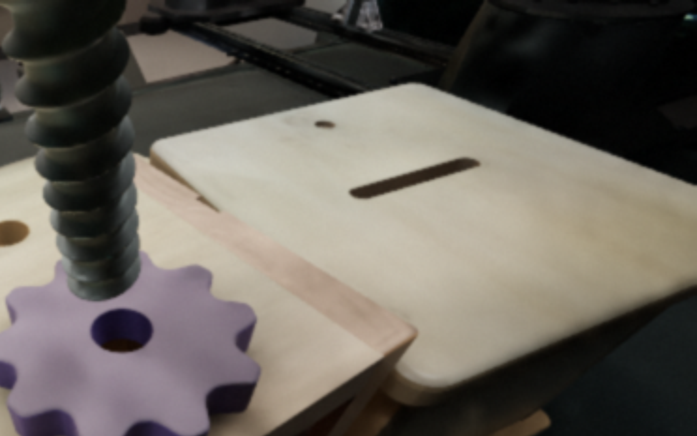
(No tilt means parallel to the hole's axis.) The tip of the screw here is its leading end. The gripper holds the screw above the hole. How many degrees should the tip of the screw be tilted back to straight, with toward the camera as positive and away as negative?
+10°

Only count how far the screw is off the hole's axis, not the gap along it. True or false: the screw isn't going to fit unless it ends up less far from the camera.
False

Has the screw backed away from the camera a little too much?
No

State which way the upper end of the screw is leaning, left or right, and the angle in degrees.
Left, 4 degrees

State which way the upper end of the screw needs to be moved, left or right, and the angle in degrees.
Right, 4 degrees

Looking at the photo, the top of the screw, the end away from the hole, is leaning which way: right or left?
left

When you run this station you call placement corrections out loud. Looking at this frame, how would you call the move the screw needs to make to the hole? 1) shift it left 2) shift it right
2

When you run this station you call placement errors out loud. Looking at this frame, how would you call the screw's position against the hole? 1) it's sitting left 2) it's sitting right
1

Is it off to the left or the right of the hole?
left
